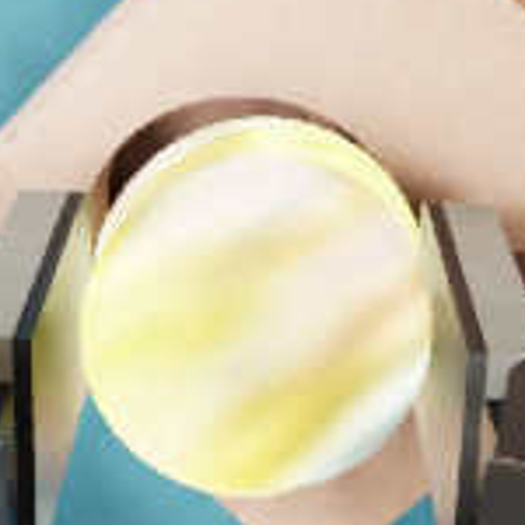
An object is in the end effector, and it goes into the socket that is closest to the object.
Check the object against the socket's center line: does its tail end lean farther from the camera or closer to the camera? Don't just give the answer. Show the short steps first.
Leading end at [257, 276]
20 mm back along its center line: [253, 327]
If it were straight, that would be at [229, 372]
The difference has a component of 46.4 px closer to the camera
At about 9.14 px/mm, that's 46.4 / 9.14 = 5.1 mm
Its tail end leans asin(5.1 / 20) = 15° that way, so its leading end points farther from the camera
Answer: closer
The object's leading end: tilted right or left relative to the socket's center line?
left
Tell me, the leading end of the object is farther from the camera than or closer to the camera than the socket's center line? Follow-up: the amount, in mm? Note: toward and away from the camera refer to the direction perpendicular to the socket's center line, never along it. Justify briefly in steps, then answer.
Leading end at [257, 276], socket at [243, 253]
Gap along the axis ≈ 3.9 mm
Pushed straight in, it lands at [262, 260]
Its miss has a component of 1.5 px farther from the camera
Scale that way ≈ 8.14 px/mm
Offset = 1.5 / 8.14 = 0.2 mm
Answer: farther, 0.2 mm
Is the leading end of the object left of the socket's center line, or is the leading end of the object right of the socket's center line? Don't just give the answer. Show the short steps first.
Leading end at [257, 276], socket at [243, 253]
Gap along the axis ≈ 3.9 mm
Pushed straight in, it lands at [262, 260]
Its miss has a component of 20.3 px right
Scale that way ≈ 9.16 px/mm
Offset = 20.3 / 9.16 = 2.2 mm
Answer: right
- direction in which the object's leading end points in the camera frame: [0.01, -0.17, 0.99]
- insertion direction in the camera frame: [0.13, -0.39, 0.91]
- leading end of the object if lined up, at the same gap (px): [237, 269]
